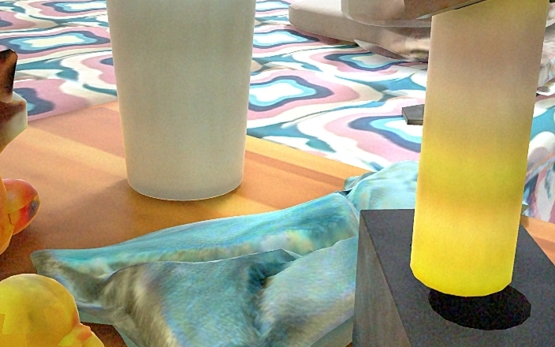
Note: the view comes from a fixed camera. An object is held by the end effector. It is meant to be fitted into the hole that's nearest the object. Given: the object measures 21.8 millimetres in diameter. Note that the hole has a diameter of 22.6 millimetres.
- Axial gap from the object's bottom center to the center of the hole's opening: 7.9 mm
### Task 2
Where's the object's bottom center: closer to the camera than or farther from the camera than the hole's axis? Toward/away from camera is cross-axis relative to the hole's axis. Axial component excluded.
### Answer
Closer
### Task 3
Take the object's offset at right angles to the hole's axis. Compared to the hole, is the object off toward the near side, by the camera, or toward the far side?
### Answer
Toward the near side, 1.5 mm.
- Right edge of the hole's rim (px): (532, 309)
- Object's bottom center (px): (461, 270)
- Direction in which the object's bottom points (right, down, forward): [-0.07, 0.93, 0.37]
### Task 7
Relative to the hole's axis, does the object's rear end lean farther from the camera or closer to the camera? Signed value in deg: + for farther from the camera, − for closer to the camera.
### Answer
-2
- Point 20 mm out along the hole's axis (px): (489, 219)
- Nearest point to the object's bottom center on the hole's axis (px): (483, 270)
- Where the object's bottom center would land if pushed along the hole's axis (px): (457, 302)
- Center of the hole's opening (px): (479, 302)
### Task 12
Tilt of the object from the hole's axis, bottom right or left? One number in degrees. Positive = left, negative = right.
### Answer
0
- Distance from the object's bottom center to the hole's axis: 5.0 mm
